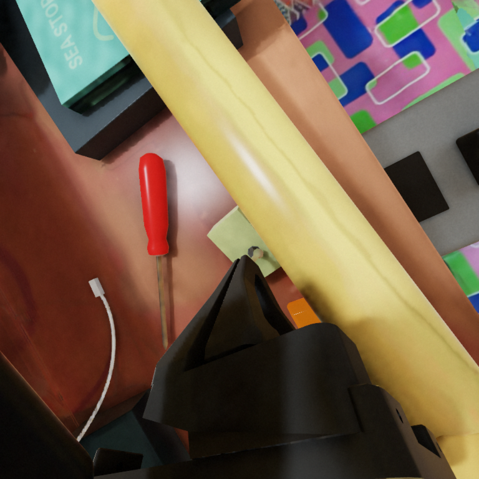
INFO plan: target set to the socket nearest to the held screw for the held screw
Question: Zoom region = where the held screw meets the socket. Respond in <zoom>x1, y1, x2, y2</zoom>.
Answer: <zoom>200, 200, 300, 300</zoom>
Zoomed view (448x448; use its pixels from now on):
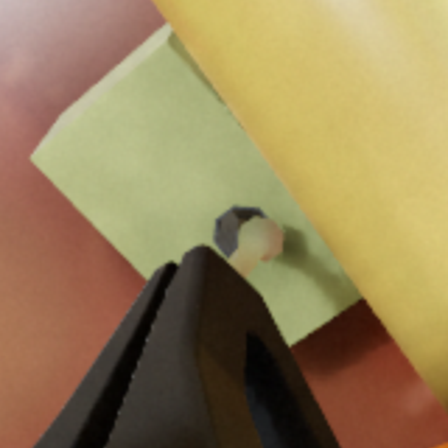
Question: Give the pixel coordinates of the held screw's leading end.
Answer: [262, 237]
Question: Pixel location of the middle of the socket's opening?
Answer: [244, 234]
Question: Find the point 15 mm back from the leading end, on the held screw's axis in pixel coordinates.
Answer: [240, 265]
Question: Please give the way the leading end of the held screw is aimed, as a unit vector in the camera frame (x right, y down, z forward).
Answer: [0.31, -0.24, 0.92]
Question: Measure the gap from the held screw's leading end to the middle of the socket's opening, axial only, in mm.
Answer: 3 mm
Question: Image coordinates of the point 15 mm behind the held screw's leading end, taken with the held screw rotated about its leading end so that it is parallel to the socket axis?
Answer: [256, 279]
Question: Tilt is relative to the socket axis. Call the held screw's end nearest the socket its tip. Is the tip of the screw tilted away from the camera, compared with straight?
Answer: Yes
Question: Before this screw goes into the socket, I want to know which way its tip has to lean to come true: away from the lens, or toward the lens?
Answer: Toward the lens
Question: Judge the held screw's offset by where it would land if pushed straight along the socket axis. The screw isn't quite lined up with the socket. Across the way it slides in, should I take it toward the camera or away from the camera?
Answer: away
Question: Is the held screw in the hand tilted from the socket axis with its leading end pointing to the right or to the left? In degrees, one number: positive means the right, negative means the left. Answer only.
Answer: +11
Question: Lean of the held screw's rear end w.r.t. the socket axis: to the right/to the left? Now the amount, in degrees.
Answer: Left, 11 degrees
